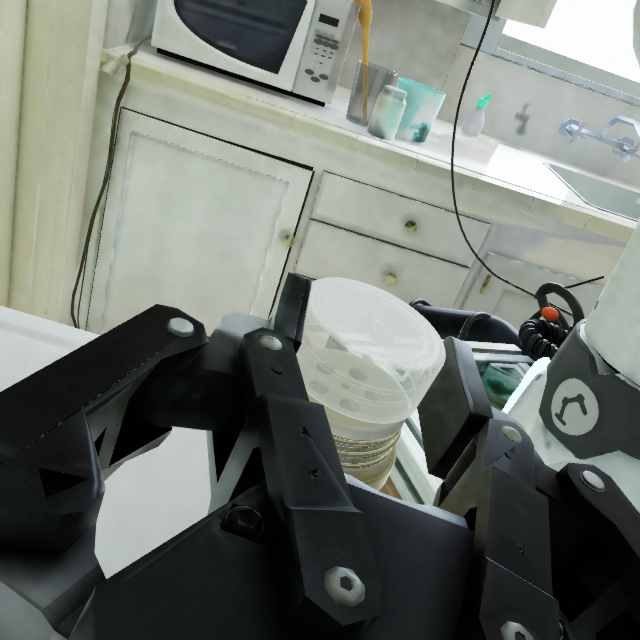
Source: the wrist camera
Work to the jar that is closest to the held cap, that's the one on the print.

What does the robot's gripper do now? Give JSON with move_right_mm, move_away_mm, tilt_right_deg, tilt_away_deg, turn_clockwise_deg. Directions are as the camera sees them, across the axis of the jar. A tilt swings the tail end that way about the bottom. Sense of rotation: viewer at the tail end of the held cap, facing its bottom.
{"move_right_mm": 0.5, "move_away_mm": -1.7, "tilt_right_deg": -6, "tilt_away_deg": 0, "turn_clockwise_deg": 0}

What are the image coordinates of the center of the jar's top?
[345, 385]

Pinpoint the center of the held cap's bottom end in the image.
[350, 369]

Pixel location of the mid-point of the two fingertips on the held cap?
[366, 330]

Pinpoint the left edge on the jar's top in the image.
[282, 360]

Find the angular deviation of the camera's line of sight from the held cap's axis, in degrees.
59

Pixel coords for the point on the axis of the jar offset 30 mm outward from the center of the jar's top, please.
[379, 297]

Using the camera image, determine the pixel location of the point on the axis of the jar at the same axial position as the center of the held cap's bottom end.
[350, 372]

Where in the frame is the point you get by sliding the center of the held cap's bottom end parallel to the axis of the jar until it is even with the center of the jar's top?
[345, 381]
